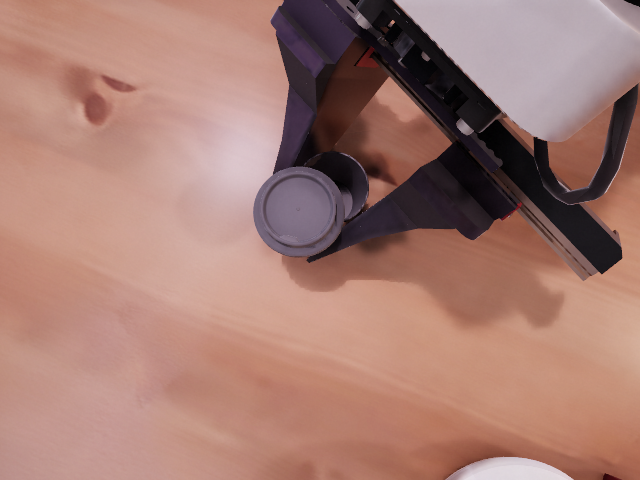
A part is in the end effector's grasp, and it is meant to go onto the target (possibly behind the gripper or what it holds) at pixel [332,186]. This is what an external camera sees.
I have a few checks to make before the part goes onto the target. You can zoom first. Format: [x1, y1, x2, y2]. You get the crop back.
[170, 100, 420, 350]
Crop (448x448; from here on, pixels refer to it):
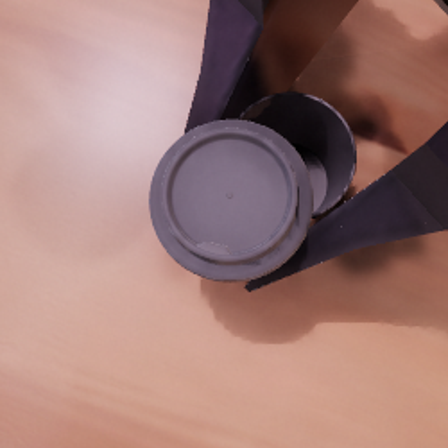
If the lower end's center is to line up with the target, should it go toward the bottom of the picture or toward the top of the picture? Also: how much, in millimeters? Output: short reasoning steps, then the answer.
Lower end at [231, 201], target at [291, 155]
Gap along the axis ≈ 6.9 mm
Pushed straight on, it lands at [232, 205]
Its miss has a component of 50.1 px toward the bottom of the picture
Scale that way ≈ 4.26 px/mm
Offset = 50.1 / 4.26 = 11.8 mm
Answer: up, 11.8 mm
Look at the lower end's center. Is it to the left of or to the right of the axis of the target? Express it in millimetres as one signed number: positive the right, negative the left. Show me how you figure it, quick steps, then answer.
Lower end at [231, 201], target at [291, 155]
Gap along the axis ≈ 6.9 mm
Pushed straight on, it lands at [232, 205]
Its miss has a component of 58.0 px to the left
Scale that way ≈ 4.31 px/mm
Offset = 58.0 / 4.31 = 13.5 mm
Answer: -13.5
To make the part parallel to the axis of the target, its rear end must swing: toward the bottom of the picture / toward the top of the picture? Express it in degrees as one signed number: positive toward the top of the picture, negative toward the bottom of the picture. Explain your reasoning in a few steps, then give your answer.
Lower end at [231, 201]
10 mm back along its center line: [228, 191]
If it were straight, that would be at [229, 194]
The difference has a component of 3.1 px toward the top of the picture
At about 4.69 px/mm, that's 3.1 / 4.69 = 0.7 mm
Its rear end leans asin(0.7 / 10) = 4° that way, so its lower end points toward the bottom of the picture
Answer: -4
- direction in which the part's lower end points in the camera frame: [0.02, 0.16, 0.99]
